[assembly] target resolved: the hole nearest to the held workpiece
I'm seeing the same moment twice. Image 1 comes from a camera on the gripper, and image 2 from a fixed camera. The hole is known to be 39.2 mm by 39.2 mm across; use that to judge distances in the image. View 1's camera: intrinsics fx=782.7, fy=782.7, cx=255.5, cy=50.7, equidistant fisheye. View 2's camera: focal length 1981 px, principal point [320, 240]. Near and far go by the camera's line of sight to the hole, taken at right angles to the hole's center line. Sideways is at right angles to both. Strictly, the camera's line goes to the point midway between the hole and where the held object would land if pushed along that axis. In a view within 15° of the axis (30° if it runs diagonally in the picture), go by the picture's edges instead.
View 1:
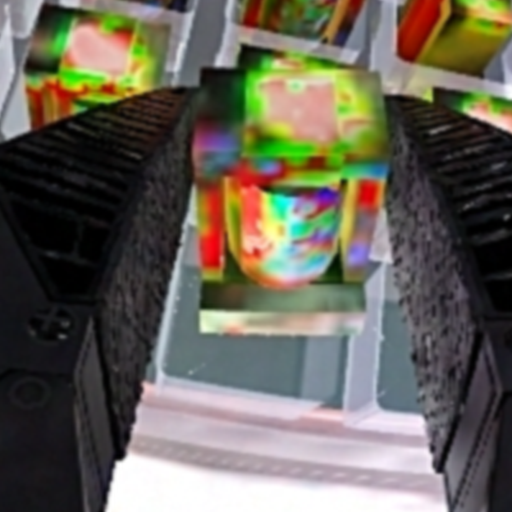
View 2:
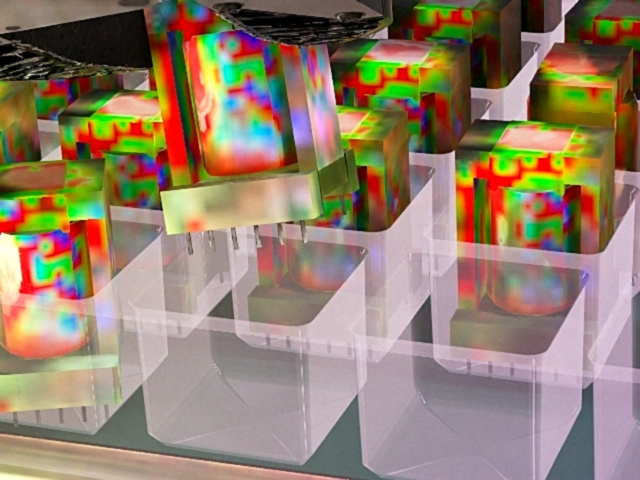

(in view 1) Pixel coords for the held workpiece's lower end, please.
[280, 274]

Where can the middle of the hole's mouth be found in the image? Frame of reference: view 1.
[258, 305]

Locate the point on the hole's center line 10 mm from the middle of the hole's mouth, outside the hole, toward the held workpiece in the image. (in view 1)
[267, 292]

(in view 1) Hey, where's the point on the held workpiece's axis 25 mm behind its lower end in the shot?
[284, 206]

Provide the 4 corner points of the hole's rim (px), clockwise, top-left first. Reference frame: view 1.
[185, 208], [352, 240], [337, 405], [153, 374]

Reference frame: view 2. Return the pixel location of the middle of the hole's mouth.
[250, 276]

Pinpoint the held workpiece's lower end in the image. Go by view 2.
[269, 234]

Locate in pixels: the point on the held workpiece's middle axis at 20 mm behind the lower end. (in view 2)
[254, 141]

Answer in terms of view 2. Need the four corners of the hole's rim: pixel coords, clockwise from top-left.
[123, 305], [201, 229], [372, 248], [305, 327]

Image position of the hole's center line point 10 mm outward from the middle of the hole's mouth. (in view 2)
[247, 232]

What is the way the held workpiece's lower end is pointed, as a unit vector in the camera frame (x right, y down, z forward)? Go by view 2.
[0.15, 0.98, 0.16]

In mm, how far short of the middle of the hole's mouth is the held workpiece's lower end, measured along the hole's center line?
8 mm

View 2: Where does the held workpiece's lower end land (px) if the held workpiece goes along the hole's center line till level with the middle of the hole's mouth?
[271, 266]

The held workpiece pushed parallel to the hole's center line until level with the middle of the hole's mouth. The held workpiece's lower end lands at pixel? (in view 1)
[273, 285]

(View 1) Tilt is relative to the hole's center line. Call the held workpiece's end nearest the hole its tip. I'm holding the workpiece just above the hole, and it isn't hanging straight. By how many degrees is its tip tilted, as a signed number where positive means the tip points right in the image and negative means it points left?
14°

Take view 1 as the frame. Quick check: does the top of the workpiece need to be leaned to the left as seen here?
No.

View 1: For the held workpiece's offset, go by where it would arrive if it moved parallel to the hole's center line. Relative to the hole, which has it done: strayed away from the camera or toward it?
away

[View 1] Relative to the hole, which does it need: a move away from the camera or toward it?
toward

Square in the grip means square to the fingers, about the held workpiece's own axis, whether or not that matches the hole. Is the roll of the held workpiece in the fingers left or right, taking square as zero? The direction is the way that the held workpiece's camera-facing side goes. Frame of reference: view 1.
Right

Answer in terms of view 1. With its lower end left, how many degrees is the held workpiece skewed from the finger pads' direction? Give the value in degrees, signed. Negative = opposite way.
0

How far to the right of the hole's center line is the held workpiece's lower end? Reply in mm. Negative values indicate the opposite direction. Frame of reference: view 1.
0

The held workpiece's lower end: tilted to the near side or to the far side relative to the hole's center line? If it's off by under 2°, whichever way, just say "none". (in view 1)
Near side

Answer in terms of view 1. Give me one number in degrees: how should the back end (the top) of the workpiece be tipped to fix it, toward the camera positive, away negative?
+6°

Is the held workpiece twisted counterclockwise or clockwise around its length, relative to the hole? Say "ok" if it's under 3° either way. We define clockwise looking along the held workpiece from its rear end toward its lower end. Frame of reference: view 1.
Counterclockwise

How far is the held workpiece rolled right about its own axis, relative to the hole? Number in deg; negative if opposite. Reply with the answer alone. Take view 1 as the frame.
6
